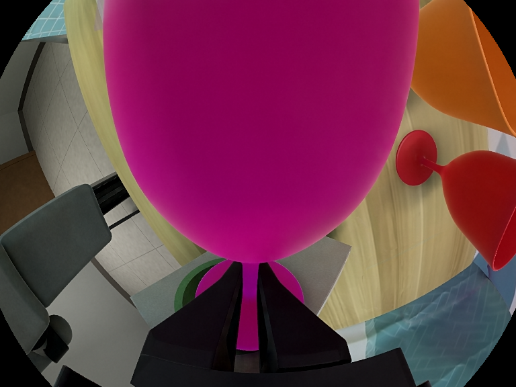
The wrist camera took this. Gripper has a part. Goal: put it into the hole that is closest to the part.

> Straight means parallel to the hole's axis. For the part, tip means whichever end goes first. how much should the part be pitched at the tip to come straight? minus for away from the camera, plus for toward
+10°
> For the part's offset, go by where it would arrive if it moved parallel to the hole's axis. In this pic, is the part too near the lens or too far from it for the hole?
Too near
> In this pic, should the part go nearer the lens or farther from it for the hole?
Farther
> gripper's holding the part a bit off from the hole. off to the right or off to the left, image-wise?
to the right
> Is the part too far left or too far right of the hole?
right
